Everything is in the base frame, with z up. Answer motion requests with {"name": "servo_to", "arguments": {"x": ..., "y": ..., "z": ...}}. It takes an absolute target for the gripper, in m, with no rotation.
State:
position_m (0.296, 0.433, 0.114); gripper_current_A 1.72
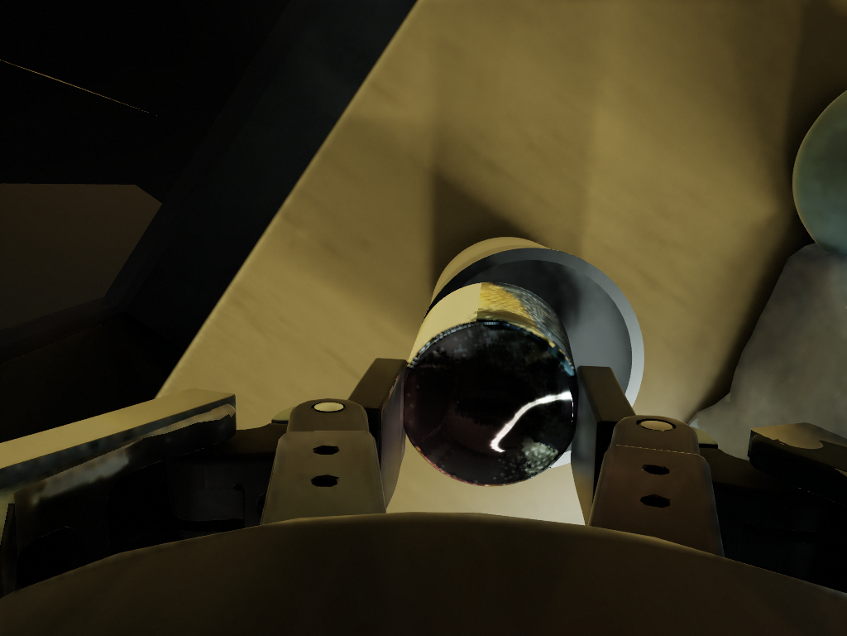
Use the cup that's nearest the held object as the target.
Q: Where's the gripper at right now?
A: (0.296, 0.433, 0.114)
